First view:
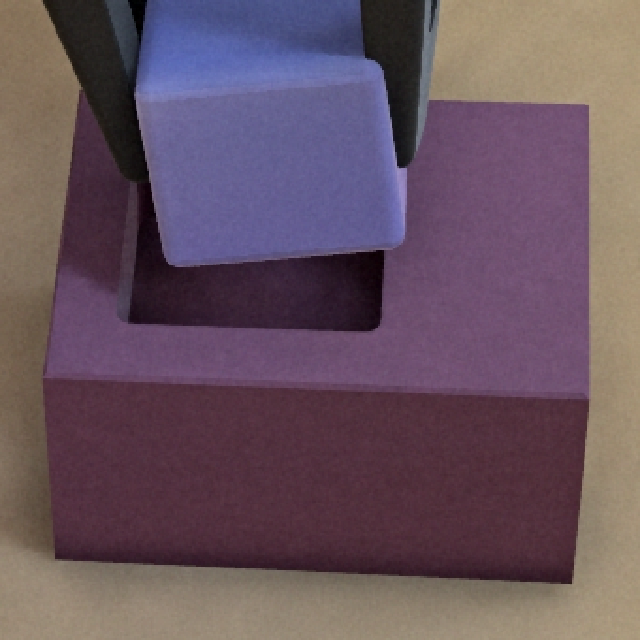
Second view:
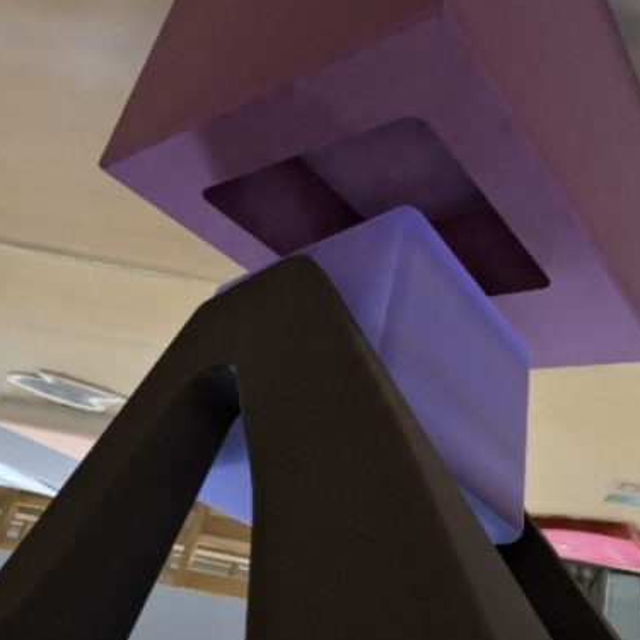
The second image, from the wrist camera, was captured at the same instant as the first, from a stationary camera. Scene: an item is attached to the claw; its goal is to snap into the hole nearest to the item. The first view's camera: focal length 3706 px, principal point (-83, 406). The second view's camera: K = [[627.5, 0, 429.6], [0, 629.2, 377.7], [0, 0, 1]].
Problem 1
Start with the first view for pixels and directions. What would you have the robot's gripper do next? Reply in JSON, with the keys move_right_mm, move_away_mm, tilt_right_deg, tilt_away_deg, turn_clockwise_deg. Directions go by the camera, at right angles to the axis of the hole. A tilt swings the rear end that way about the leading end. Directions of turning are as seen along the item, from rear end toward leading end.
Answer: {"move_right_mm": -4.2, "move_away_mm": 1.7, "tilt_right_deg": 8, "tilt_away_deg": -10, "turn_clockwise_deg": 1}

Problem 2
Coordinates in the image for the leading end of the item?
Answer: (289, 190)

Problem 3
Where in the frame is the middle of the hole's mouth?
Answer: (255, 228)

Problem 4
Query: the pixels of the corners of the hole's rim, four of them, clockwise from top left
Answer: (136, 129), (390, 137), (380, 332), (114, 322)

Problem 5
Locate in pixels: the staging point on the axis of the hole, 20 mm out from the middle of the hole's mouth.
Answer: (254, 110)

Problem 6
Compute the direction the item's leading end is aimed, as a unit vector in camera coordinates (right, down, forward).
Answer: [0.19, 0.78, 0.59]

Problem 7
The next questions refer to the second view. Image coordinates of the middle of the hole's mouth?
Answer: (380, 241)

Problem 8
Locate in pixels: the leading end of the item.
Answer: (378, 316)

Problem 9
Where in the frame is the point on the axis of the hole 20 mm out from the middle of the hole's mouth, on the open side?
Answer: (343, 389)

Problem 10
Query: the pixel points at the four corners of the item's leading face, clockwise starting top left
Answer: (214, 281), (413, 193), (534, 349), (355, 395)

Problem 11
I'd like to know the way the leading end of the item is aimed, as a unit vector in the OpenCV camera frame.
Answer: [0.12, -0.83, 0.54]

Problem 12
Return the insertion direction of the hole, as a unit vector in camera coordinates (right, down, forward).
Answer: [0.19, -0.92, 0.35]

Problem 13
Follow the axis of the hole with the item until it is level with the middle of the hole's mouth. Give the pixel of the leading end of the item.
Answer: (391, 261)

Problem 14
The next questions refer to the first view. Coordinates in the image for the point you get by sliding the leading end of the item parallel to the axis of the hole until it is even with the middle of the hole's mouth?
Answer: (289, 238)
